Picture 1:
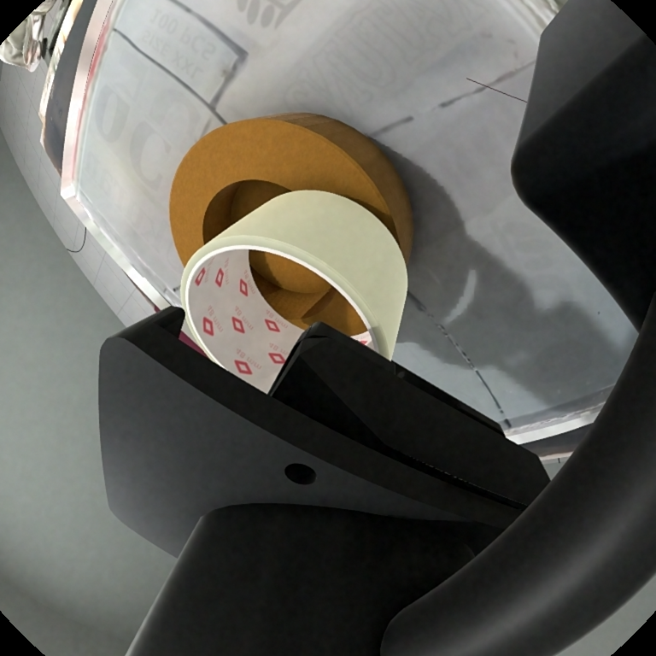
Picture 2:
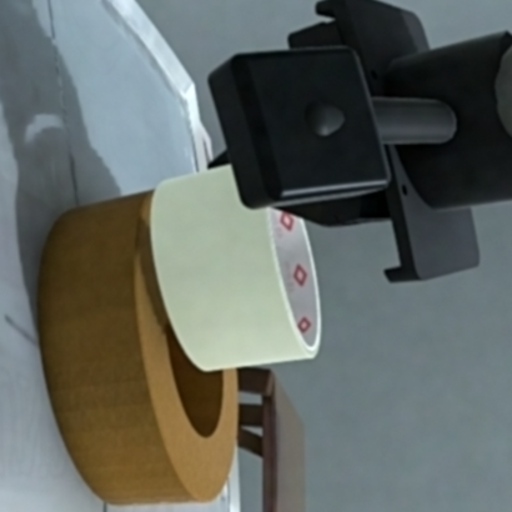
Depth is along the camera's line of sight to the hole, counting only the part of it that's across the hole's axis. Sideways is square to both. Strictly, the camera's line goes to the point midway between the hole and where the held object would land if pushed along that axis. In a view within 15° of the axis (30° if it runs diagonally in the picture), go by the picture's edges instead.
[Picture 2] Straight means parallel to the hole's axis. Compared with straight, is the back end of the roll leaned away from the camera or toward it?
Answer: Toward the camera
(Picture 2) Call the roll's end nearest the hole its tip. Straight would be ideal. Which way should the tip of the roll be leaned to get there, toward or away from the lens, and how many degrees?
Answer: Toward the lens, 2°
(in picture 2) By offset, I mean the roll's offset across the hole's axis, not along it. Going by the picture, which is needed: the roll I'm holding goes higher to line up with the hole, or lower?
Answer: lower
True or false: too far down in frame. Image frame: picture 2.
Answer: False
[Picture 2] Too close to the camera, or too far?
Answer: Too close.
